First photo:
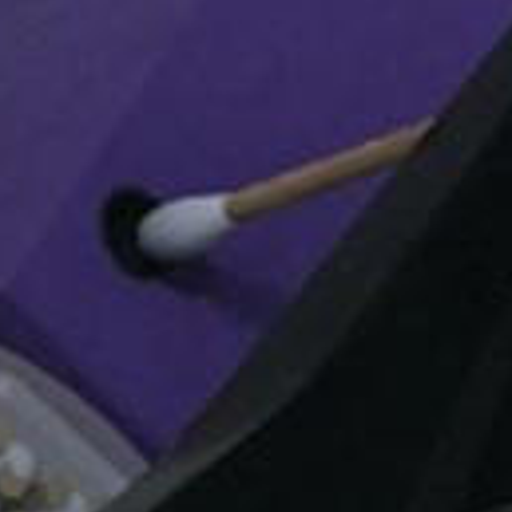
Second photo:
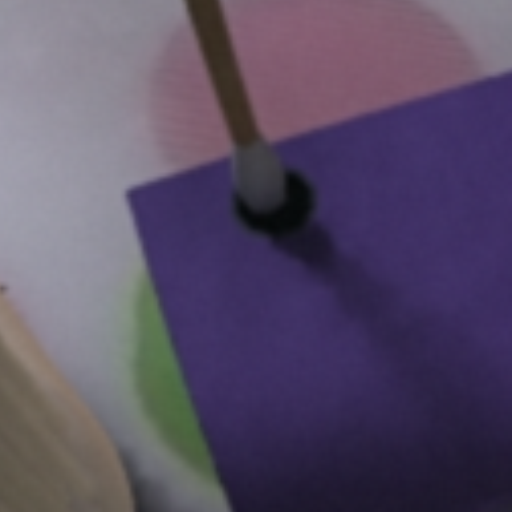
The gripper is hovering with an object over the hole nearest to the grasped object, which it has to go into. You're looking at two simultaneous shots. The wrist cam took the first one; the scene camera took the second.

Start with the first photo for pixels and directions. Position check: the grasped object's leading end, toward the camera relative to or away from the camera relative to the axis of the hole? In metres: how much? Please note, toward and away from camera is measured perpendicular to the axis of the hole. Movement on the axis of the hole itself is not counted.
0.000 m

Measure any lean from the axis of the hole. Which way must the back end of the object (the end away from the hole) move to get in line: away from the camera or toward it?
Away from the camera
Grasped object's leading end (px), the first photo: (145,242)
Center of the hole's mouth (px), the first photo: (139,234)
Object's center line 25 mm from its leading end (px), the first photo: (392,152)
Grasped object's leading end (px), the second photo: (268,204)
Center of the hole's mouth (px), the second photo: (273,201)
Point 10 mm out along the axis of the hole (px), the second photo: (262,127)
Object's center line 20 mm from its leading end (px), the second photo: (215,46)
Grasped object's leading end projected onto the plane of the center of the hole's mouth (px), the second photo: (269,207)
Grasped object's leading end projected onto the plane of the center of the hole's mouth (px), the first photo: (141,244)

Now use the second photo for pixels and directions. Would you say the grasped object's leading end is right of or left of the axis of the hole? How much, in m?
0.000 m

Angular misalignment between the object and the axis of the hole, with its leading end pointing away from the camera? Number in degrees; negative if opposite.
0
